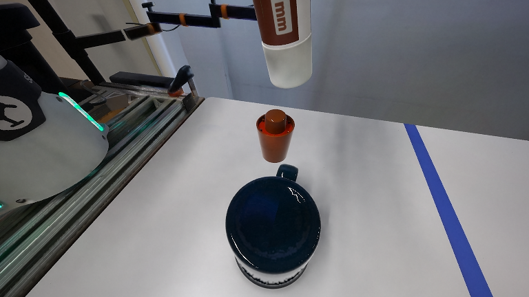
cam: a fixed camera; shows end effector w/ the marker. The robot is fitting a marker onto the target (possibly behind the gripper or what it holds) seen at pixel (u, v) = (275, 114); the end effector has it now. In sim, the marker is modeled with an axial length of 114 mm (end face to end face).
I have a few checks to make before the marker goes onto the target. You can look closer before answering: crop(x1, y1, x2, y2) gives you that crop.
crop(230, 0, 390, 160)
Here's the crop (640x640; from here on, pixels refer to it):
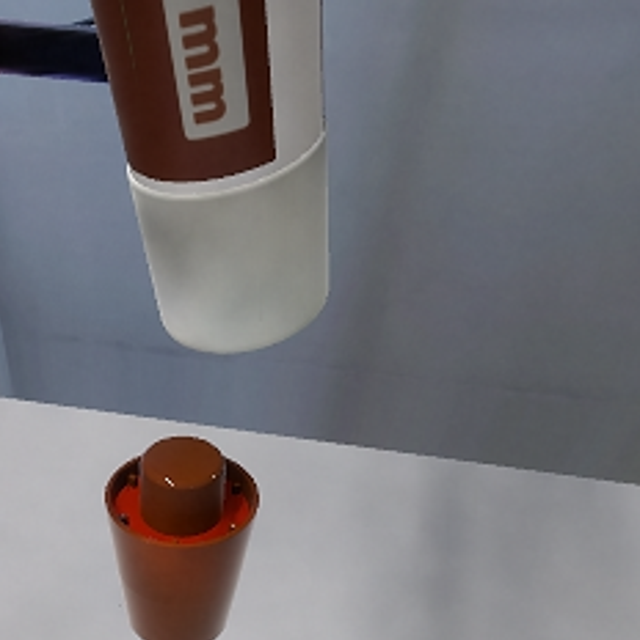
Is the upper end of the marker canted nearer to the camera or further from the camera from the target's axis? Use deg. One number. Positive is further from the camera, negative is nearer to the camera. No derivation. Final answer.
-9
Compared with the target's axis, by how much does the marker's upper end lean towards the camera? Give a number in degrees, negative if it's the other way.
9
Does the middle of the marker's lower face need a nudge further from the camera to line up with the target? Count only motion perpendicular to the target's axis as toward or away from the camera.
No
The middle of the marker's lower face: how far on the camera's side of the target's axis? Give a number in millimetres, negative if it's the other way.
-7.5
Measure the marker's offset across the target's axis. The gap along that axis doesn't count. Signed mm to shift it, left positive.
5.6 mm
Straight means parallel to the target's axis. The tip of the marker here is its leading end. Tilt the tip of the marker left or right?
Left
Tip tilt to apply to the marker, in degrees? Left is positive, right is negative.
+11°
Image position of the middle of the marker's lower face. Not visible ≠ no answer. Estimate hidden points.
[242, 300]
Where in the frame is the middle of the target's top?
[182, 457]
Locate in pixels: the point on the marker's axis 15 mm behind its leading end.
[224, 152]
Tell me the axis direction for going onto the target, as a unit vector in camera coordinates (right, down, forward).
[0.02, 0.67, 0.74]
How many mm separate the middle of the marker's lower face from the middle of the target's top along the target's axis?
15.4 mm
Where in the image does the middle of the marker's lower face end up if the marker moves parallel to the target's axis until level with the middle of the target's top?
[231, 423]
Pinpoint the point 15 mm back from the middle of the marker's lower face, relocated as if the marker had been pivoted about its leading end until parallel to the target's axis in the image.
[257, 139]
